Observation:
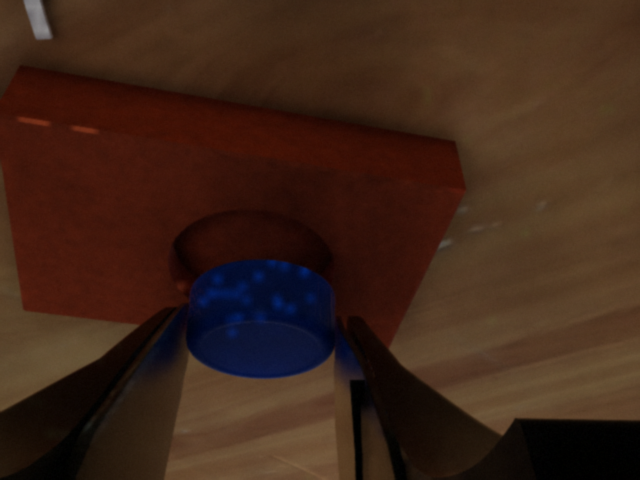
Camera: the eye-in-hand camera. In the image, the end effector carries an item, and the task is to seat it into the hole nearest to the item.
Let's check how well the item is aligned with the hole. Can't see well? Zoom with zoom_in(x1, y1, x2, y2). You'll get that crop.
zoom_in(60, 100, 420, 460)
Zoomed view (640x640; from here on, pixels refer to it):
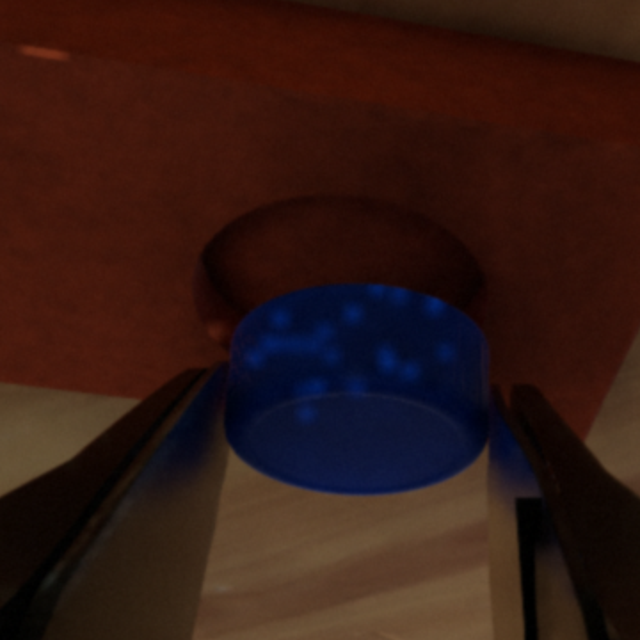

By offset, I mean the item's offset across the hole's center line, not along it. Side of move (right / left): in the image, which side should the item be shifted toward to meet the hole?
Left

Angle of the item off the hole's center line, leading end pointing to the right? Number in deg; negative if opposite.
-1

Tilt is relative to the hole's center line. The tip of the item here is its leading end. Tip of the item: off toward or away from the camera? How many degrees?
Toward, 9°

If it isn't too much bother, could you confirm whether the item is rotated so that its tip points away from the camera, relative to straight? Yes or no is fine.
No

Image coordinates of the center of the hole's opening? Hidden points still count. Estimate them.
(341, 301)

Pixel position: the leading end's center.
(360, 353)

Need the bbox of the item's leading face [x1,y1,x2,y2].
[230, 282, 488, 413]

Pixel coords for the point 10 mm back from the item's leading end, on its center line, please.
(357, 430)

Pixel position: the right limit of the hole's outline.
(487, 312)

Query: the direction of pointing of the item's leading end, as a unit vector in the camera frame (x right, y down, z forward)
[-0.01, -0.81, 0.58]

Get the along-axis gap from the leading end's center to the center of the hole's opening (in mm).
8

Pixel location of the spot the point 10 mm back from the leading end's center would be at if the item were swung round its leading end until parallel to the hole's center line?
(356, 422)
